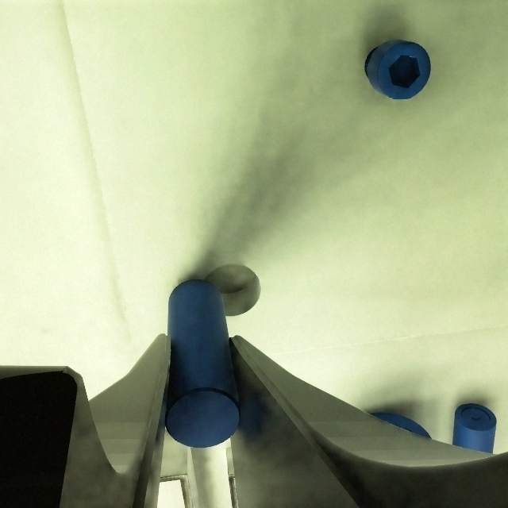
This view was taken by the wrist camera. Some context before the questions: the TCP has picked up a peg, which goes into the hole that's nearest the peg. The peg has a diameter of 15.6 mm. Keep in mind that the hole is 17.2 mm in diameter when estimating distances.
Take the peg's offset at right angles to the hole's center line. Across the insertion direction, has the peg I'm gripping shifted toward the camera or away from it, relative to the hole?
It has shifted away from the camera.

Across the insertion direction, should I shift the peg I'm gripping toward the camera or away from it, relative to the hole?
I should shift it toward the camera.

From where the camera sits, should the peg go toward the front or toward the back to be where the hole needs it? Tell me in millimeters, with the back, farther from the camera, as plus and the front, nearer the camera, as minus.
-2 mm

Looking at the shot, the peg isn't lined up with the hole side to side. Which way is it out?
Left

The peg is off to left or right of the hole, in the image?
Left

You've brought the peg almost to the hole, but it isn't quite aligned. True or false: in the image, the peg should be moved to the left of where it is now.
False
